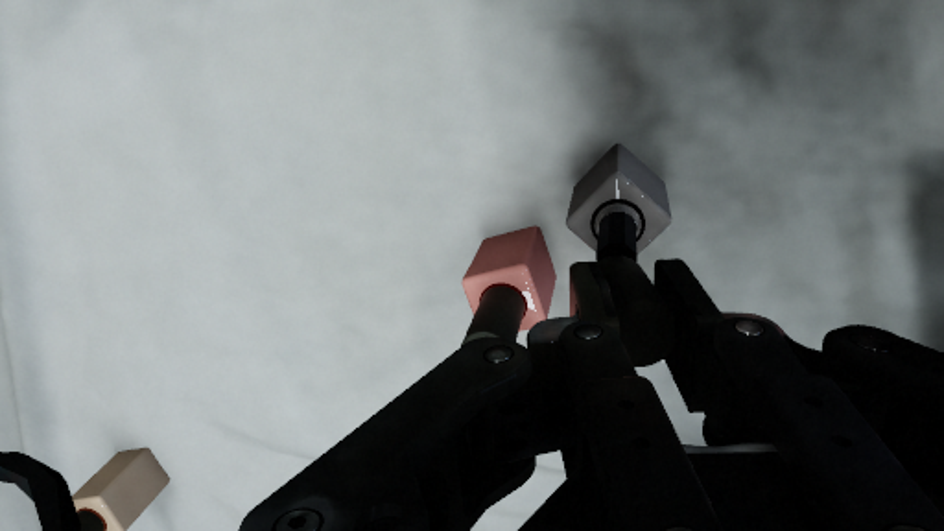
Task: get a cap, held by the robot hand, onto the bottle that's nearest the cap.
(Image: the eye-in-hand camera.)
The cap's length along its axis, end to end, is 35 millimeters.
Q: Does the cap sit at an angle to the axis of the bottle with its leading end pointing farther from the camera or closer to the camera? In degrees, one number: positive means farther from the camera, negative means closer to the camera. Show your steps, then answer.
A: Leading end at [615, 284]
30 mm back along its center line: [637, 326]
If it were straight, that would be at [613, 338]
The difference has a component of 11.6 px closer to the camera
At about 3.71 px/mm, that's 11.6 / 3.71 = 3.1 mm
Its tail end leans asin(3.1 / 30) = 6° that way, so its leading end points farther from the camera
So: +6
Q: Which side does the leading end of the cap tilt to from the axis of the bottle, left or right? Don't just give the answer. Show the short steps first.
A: Leading end at [615, 284]
30 mm back along its center line: [637, 326]
If it were straight, that would be at [613, 338]
The difference has a component of 23.3 px right
At about 4.36 px/mm, that's 23.3 / 4.36 = 5.3 mm
Its tail end leans asin(5.3 / 30) = 10° that way, so its leading end points left
So: Left
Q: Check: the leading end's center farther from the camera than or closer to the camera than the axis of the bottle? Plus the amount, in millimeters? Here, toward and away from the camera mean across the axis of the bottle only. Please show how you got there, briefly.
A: Leading end at [615, 284], bottle at [616, 262]
Gap along the axis ≈ 15.6 mm
Pushed straight on, it lands at [616, 261]
Its miss has a component of 0.2 px closer to the camera
Scale that way ≈ 3.07 px/mm
Offset = 0.2 / 3.07 = 0.1 mm
So: Closer, 0.1 mm
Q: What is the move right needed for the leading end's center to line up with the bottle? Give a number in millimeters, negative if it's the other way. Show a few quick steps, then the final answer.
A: Leading end at [615, 284], bottle at [616, 262]
Gap along the axis ≈ 15.6 mm
Pushed straight on, it lands at [616, 261]
Its miss has a component of 0.5 px left
Scale that way ≈ 3.42 px/mm
Offset = 0.5 / 3.42 = 0.1 mm
So: +0.1
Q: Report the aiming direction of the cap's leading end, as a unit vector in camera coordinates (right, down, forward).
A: [0.04, -0.30, 0.95]
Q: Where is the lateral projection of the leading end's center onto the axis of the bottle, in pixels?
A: [615, 284]
